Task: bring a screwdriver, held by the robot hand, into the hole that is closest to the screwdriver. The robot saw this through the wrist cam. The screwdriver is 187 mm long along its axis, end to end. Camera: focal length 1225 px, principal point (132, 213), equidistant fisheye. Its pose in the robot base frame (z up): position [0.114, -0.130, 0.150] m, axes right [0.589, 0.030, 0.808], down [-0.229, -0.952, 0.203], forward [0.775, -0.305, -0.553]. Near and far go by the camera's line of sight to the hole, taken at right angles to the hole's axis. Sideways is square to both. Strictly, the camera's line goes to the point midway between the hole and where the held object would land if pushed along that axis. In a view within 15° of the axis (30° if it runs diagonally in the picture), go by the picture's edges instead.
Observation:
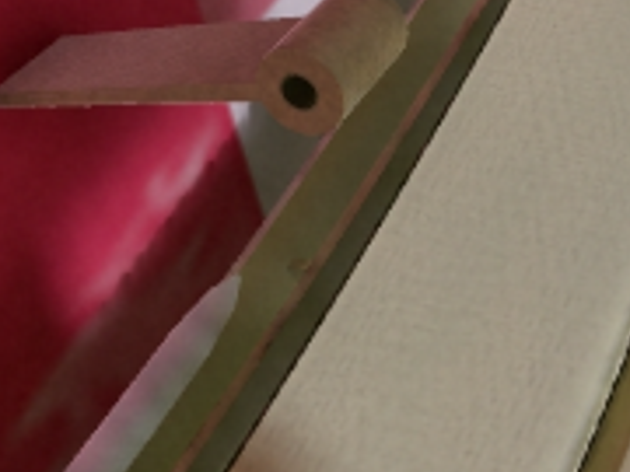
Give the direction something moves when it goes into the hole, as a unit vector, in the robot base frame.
[0.93, 0.36, 0.00]
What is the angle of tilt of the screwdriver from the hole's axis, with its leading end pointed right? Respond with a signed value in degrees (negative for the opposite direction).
-3
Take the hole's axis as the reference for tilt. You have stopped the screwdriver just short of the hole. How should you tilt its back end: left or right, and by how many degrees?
Left, 3°
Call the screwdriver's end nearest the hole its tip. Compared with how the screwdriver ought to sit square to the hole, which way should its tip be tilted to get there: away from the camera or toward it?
Toward it
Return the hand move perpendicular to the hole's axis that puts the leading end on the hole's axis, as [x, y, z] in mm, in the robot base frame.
[-2.4, 6.2, -6.5]
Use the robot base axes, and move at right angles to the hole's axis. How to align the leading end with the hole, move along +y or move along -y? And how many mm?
6 mm +y
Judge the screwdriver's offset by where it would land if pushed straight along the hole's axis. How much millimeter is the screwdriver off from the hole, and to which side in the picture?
9 mm to the right
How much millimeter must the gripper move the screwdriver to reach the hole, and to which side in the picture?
9 mm to the left
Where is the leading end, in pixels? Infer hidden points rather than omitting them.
(238, 276)
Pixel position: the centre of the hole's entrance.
(299, 92)
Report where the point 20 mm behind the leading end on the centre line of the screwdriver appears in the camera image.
(155, 390)
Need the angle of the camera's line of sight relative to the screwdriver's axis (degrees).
45
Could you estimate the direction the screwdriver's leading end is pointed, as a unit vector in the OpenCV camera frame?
[0.47, -0.53, 0.70]
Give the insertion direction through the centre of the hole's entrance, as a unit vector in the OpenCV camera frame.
[0.56, -0.56, 0.61]
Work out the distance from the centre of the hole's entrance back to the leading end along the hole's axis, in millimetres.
28
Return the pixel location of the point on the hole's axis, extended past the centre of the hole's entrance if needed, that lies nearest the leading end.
(180, 217)
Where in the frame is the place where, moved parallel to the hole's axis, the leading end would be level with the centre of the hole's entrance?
(349, 145)
